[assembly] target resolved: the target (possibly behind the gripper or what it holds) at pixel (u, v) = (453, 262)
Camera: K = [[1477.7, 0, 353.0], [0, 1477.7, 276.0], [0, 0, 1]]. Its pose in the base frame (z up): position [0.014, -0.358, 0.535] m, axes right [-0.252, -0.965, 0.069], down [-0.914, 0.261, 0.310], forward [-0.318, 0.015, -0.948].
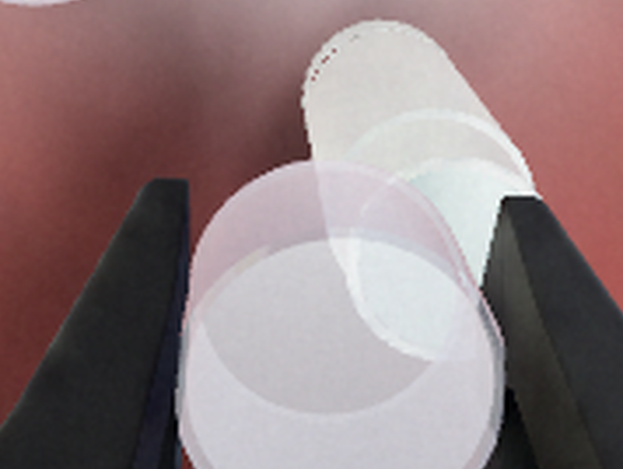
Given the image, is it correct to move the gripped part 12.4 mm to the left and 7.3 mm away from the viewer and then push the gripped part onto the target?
Not yet. That move goes the wrong way. Move the gripped part 12.4 mm to the right and 7.3 mm away from the viewer. Then push it straight on.
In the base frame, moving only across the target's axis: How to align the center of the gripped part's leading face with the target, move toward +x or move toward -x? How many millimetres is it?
-x, 6.9 mm
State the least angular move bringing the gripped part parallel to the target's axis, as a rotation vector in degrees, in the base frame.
[0, -2, 0]
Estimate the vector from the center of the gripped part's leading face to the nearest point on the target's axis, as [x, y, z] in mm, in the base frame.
[-6.9, -12.7, 0.0]
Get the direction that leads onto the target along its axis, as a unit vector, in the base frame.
[0.00, 0.00, -1.00]
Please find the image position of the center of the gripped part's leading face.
[328, 295]
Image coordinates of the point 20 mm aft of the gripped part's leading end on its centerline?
[338, 371]
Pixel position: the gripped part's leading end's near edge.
[286, 164]
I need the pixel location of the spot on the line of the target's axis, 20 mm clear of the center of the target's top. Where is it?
[482, 328]
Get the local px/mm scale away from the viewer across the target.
9.1
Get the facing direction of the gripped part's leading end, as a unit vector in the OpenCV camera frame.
[-0.06, -0.28, 0.96]
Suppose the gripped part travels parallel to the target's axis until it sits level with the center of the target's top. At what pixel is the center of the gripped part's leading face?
[318, 233]
